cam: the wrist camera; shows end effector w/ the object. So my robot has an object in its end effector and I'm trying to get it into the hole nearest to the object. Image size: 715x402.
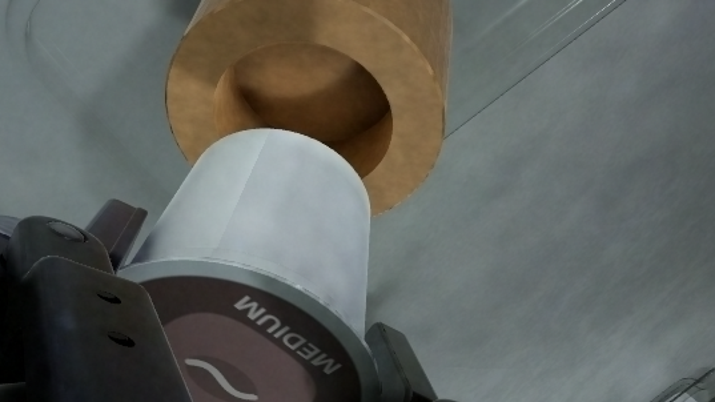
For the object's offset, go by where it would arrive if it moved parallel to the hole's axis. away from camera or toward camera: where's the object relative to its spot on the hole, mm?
toward camera, 4 mm
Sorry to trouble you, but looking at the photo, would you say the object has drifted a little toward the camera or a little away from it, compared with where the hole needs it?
toward
